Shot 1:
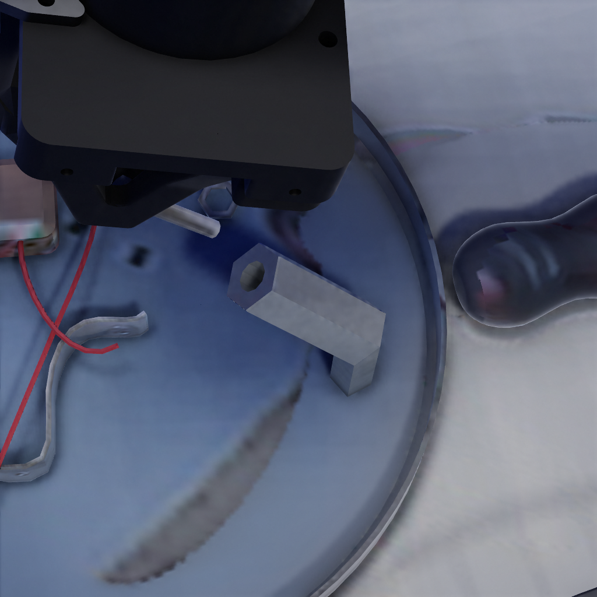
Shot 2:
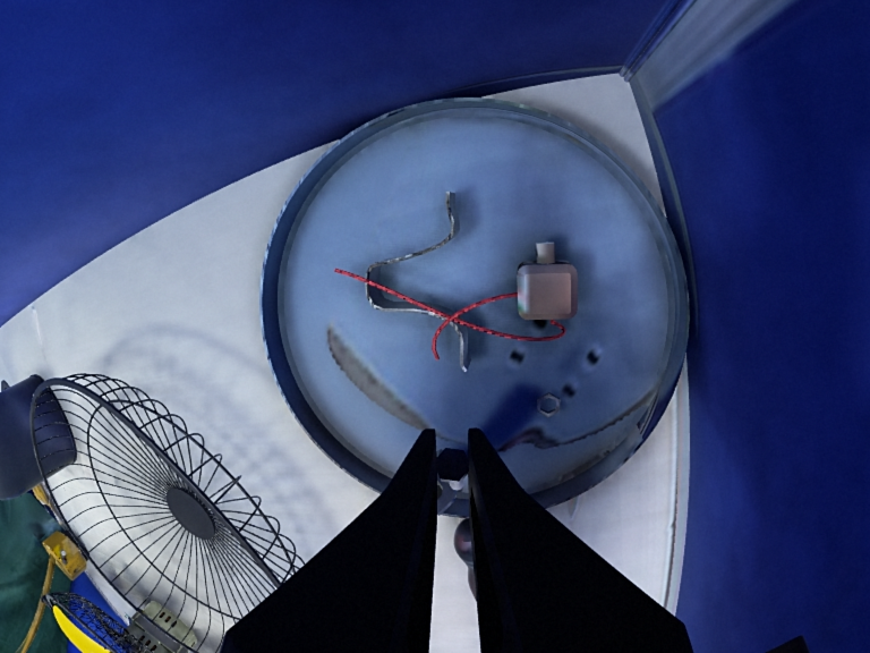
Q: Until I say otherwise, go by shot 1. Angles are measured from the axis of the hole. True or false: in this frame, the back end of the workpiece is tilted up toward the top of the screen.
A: False
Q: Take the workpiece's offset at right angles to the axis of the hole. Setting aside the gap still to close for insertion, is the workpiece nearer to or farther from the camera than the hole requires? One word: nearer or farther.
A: farther
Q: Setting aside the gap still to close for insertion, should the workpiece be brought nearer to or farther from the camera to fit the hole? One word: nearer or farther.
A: nearer
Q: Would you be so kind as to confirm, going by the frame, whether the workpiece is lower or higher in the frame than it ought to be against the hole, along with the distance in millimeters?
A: Higher, 6 mm
